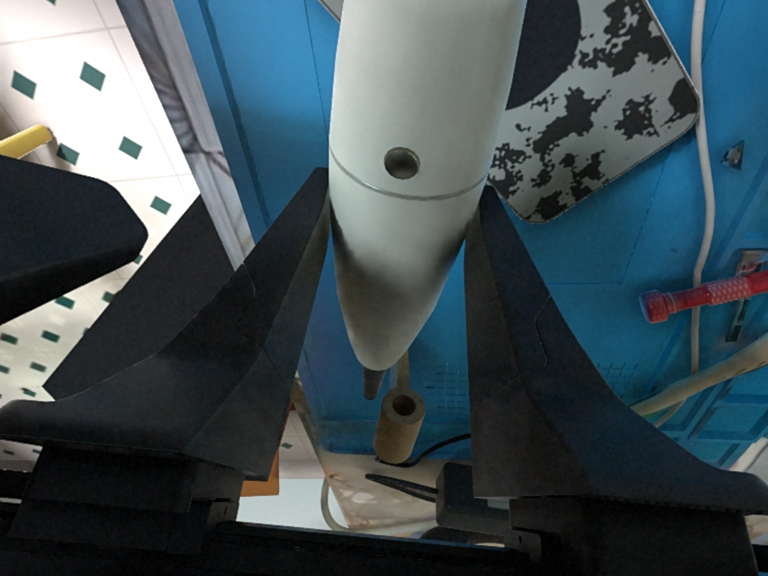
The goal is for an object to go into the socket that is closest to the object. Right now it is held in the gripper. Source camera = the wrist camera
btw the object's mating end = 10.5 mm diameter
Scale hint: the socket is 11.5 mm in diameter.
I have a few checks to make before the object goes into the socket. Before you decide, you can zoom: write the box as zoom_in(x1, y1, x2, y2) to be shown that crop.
zoom_in(300, 310, 480, 490)
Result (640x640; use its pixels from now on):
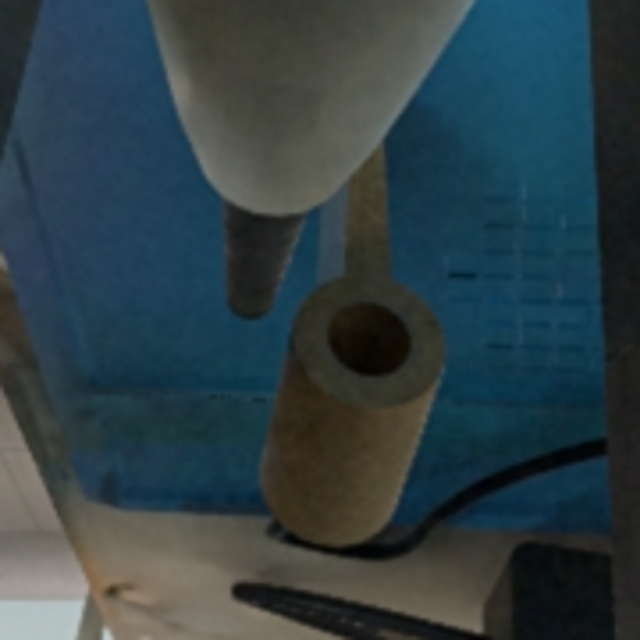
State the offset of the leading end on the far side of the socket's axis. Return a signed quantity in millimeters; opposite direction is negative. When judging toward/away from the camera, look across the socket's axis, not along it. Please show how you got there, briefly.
Leading end at x=250, y=297, socket at x=369, y=338
Gap along the axis ≈ 8.2 mm
Pushed straight in, it lands at x=243, y=332
Its miss has a component of 24.7 px toward the camera
Scale that way ≈ 6.39 px/mm
Offset = 24.7 / 6.39 = 3.9 mm
=> -3.9
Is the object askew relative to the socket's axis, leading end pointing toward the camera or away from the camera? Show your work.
If it were straight, the object would be seen about 35° from end-on
It's seen about 24° from end-on
Its tail end leans 35 - 24 = 11° toward the camera, so its leading end points away from the camera
=> Away
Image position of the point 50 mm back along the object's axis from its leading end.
x=282, y=101
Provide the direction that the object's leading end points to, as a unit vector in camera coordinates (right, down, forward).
[-0.09, 0.60, 0.79]
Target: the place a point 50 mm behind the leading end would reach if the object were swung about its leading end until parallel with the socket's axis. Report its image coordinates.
x=299, y=30
